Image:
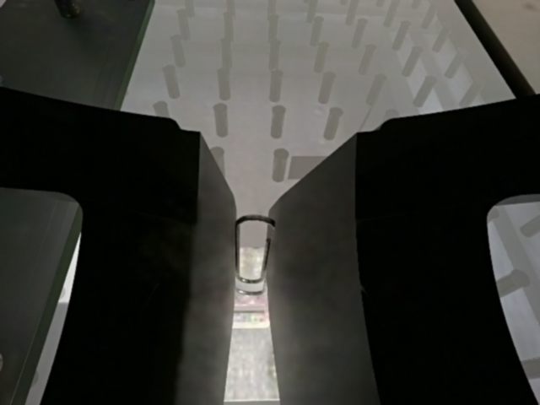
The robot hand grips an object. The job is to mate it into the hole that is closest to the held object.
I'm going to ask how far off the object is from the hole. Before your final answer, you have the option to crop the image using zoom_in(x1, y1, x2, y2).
zoom_in(190, 220, 290, 320)
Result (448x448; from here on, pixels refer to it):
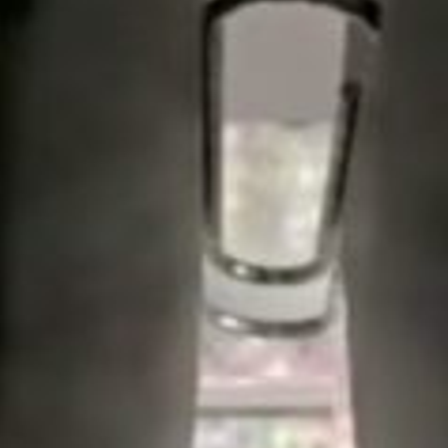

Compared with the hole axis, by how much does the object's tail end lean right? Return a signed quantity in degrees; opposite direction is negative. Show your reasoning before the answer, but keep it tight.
Lower end at (263, 331)
30 mm back along its center line: (283, 52)
If it were straight, that would be at (271, 54)
The difference has a component of 12.5 px right
At about 29.19 px/mm, that's 12.5 / 29.19 = 0.4 mm
Its tail end leans asin(0.4 / 30) = 1° that way, so its lower end points left
Answer: 1

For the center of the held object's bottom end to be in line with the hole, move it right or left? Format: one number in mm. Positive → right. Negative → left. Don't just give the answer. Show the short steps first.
Lower end at (263, 331), hole at (253, 396)
Gap along the axis ≈ 10.3 mm
Pushed straight in, it lands at (261, 389)
Its miss has a component of 8.0 px right
Scale that way ≈ 17.61 px/mm
Offset = 8.0 / 17.61 = 0.5 mm
Answer: -0.5

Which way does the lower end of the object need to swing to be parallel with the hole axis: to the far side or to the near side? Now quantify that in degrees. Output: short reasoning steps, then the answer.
If it were straight, the object would be seen about 18° from end-on
It's seen about 18° from end-on
Its tail end leans 18 - 18 = 0°
Answer: 0°

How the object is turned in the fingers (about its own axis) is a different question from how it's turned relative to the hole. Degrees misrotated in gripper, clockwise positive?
+6°

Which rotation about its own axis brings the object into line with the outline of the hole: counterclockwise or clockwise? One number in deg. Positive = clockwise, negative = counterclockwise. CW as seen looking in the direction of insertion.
-6

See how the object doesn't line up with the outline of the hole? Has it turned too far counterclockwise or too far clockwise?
clockwise

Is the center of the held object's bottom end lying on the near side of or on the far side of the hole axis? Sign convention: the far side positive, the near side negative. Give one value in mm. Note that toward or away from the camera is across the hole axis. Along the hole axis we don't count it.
0.4
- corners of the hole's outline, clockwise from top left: (167, 376), (339, 375), (340, 416), (165, 417)
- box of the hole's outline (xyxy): [165, 375, 340, 417]
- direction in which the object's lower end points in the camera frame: [-0.08, 0.55, 0.83]
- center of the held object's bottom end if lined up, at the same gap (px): (254, 339)
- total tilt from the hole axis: 1°
